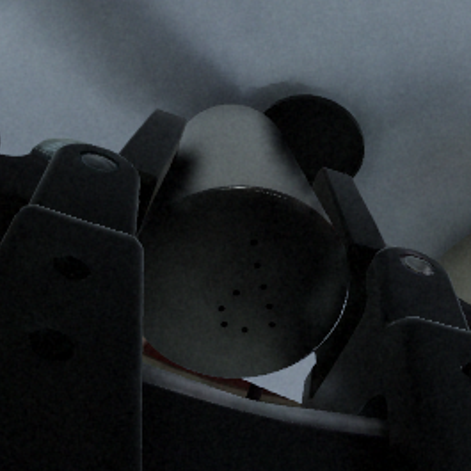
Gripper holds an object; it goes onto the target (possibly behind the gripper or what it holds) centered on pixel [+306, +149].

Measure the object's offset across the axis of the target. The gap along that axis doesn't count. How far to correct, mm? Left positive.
-19 mm
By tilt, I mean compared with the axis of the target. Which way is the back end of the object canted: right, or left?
It's canted right.
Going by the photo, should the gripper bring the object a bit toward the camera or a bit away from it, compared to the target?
A bit toward the camera, 6 mm.
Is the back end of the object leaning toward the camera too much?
Yes
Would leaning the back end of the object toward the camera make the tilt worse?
Yes
